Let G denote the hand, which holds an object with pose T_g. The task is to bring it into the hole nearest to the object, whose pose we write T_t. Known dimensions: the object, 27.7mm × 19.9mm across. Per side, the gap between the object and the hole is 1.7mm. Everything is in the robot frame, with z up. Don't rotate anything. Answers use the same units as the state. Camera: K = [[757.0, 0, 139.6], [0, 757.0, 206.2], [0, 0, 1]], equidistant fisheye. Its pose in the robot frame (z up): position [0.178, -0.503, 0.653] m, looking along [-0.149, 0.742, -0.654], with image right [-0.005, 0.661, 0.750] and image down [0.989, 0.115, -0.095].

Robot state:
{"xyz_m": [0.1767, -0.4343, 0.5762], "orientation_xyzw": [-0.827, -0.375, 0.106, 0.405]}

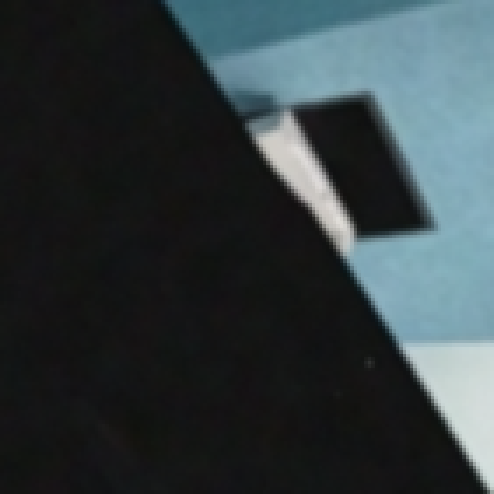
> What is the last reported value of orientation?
[-0.827, -0.375, 0.106, 0.405]
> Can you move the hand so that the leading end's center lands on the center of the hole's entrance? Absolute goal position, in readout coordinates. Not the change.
[0.1736, -0.4277, 0.5817]
